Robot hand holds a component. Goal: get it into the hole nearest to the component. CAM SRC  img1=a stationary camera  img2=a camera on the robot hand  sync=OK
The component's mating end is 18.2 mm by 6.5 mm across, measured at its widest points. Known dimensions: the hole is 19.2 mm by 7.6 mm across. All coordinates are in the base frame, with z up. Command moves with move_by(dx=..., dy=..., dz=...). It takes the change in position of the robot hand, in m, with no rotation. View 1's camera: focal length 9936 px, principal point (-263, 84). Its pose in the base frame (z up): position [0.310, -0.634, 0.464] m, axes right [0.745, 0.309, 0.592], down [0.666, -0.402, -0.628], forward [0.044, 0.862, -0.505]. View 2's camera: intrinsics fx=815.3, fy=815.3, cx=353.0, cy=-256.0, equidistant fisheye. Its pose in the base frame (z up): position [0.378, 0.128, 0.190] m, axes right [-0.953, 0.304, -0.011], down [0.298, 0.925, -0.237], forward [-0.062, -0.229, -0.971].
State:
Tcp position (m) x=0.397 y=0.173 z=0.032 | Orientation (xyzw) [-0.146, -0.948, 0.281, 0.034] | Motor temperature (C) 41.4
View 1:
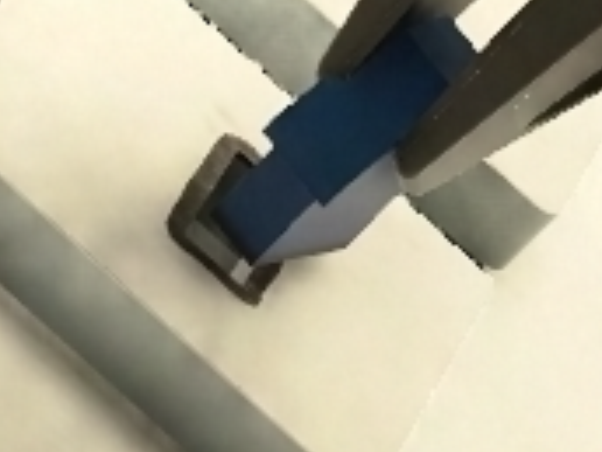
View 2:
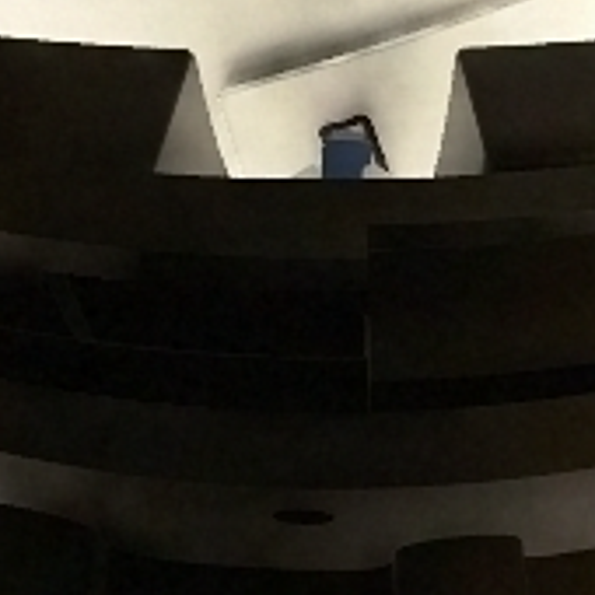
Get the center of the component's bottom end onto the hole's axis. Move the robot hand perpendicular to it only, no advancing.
move_by(dx=-0.003, dy=0.001, dz=0.000)

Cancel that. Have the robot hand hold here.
move_by(dx=0.000, dy=0.000, dz=0.000)
